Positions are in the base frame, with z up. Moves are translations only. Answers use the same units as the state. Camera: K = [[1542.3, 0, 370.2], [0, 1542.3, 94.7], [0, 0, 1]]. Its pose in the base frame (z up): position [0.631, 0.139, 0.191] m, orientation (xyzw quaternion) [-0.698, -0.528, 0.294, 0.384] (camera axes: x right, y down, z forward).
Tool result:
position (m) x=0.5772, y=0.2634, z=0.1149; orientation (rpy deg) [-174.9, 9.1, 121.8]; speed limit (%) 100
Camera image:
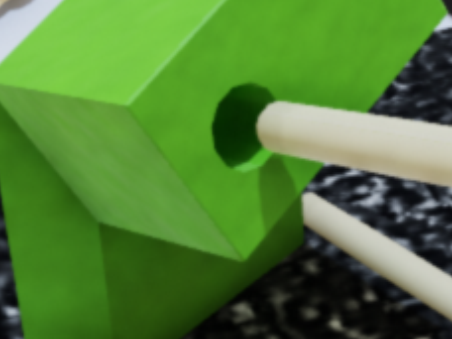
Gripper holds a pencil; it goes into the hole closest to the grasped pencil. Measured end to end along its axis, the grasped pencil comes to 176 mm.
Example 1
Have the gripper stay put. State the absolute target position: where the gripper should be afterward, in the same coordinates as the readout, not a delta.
x=0.5772, y=0.2634, z=0.1149
